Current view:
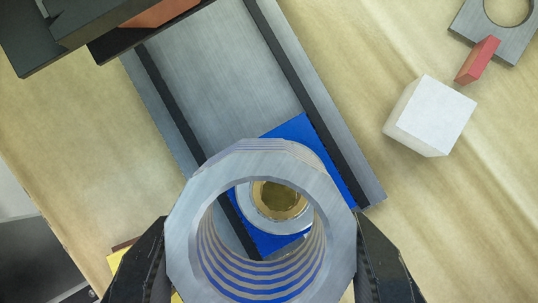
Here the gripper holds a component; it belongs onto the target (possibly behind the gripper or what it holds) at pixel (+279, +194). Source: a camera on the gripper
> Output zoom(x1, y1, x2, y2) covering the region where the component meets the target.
zoom(140, 83, 360, 303)
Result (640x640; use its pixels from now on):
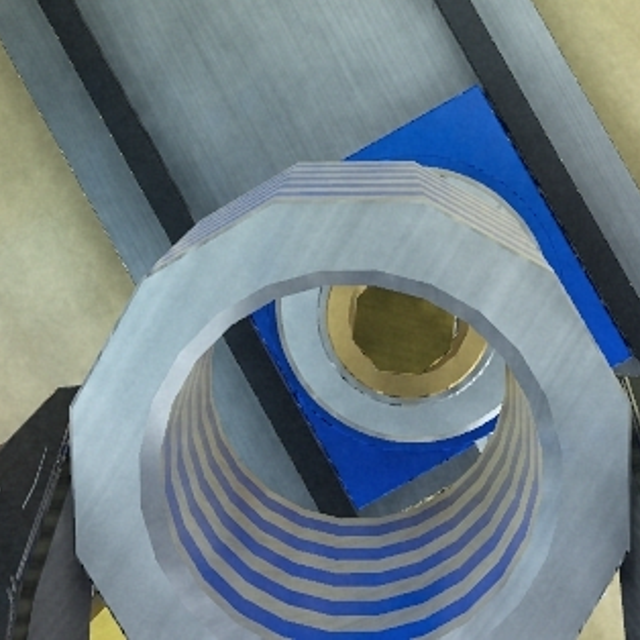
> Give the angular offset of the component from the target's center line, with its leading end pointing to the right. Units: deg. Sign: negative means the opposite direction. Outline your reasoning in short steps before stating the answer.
Leading end at [358, 372]
30 mm back along its center line: [353, 438]
If it were straight, that would be at [343, 397]
The difference has a component of 10.3 px to the right
At about 11.03 px/mm, that's 10.3 / 11.03 = 0.9 mm
Its rear end leans asin(0.9 / 30) = 2° that way, so its leading end points to the left
Answer: -2
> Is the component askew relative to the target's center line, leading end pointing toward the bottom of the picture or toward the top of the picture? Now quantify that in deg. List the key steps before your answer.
Leading end at [358, 372]
30 mm back along its center line: [353, 438]
If it were straight, that would be at [343, 397]
The difference has a component of 41.4 px toward the bottom of the picture
At about 11.09 px/mm, that's 41.4 / 11.09 = 3.7 mm
Its rear end leans asin(3.7 / 30) = 7° that way, so its leading end points toward the top of the picture
Answer: up, 7°
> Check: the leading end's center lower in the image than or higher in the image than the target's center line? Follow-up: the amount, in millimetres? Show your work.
Leading end at [358, 372], target at [404, 324]
Gap along the axis ≈ 5.8 mm
Pushed straight on, it lands at [360, 368]
Its miss has a component of 44.6 px toward the bottom of the picture
Scale that way ≈ 8.92 px/mm
Offset = 44.6 / 8.92 = 5.0 mm
Answer: lower, 5.0 mm
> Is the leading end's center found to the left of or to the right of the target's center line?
left
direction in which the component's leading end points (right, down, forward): [0.00, -0.09, 1.00]
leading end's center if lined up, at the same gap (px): [403, 326]
